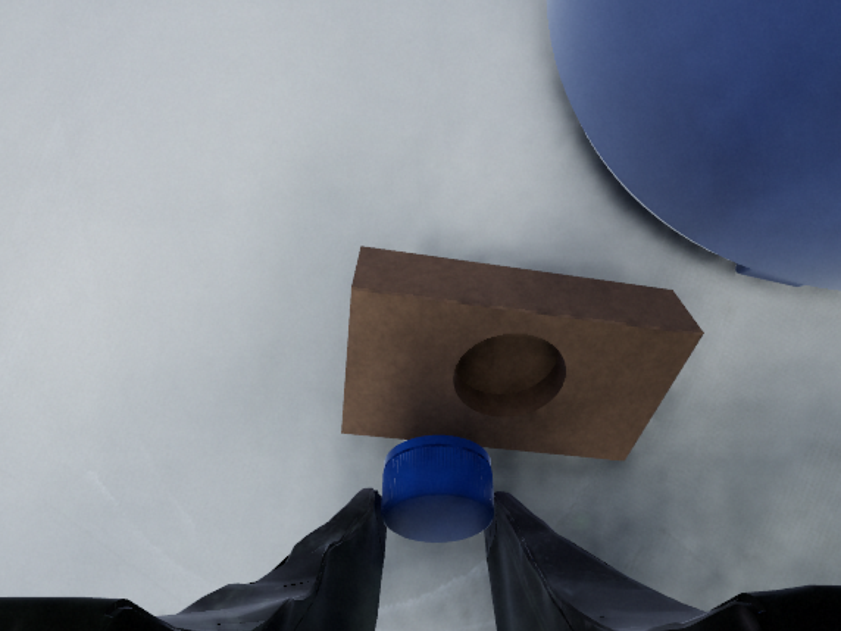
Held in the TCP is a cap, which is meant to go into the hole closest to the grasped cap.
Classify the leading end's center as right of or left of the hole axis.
Left
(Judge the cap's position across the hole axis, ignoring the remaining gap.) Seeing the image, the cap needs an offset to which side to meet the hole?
The right
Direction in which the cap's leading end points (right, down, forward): [-0.01, -0.70, 0.71]
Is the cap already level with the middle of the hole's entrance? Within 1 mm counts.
No
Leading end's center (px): (437, 465)
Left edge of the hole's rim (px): (453, 383)
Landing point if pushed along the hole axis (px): (436, 431)
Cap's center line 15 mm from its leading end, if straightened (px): (438, 514)
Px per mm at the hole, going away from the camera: 2.7
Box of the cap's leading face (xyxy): [384, 435, 490, 491]
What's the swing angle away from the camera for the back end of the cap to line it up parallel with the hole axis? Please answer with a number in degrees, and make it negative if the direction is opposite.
-6.7
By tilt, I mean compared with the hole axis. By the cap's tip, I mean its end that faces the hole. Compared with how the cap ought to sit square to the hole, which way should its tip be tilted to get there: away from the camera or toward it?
Away from the camera
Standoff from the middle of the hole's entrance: 12.3 mm
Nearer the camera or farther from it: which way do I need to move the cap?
Nearer the camera.
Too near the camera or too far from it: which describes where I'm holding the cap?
Too far from it.
